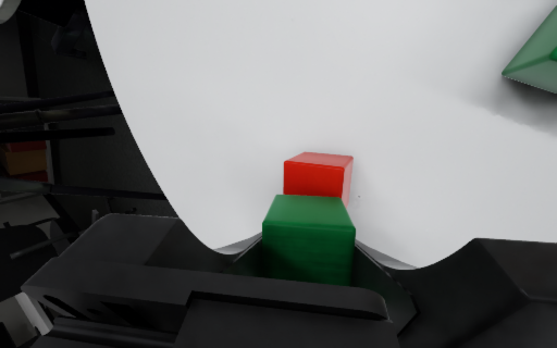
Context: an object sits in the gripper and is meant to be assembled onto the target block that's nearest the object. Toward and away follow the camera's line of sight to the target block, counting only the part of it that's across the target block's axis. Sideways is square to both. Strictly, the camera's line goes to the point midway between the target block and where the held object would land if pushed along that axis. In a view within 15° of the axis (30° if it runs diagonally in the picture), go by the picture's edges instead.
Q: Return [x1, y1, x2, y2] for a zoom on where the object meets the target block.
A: [210, 110, 390, 290]
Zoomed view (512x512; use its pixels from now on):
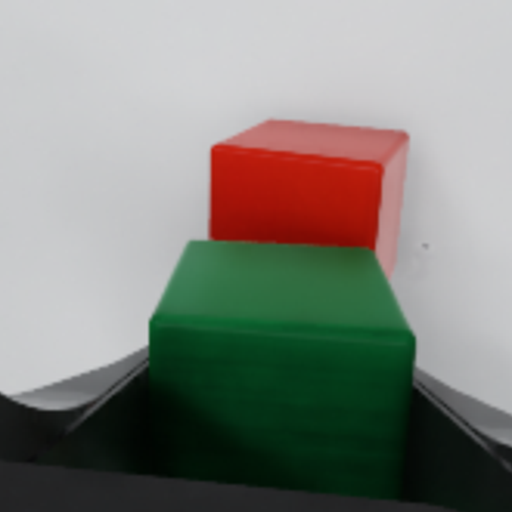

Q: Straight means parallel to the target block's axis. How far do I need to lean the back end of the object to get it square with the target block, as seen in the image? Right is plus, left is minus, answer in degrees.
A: -14°

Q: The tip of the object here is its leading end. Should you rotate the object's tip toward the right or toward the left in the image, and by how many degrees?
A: Toward the right, 14°

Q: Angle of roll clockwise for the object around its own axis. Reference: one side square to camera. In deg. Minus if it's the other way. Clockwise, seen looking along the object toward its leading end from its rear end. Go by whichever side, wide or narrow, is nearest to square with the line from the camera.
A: 2

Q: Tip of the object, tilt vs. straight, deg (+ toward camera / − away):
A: -15°

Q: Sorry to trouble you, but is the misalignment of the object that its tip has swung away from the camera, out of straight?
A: Yes

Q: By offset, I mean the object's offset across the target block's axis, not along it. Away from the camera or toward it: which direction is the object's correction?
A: Toward the camera.

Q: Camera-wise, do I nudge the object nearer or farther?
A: nearer

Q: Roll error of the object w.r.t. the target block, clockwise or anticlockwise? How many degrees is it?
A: 1° anticlockwise

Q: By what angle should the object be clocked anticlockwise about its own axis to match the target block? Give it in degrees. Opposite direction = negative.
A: -1
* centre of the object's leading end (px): (275, 326)
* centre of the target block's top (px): (284, 239)
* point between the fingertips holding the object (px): (271, 353)
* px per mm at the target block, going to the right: 3.6
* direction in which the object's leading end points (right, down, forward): [0.13, -0.21, 0.97]
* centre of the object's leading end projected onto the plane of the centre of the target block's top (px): (289, 308)
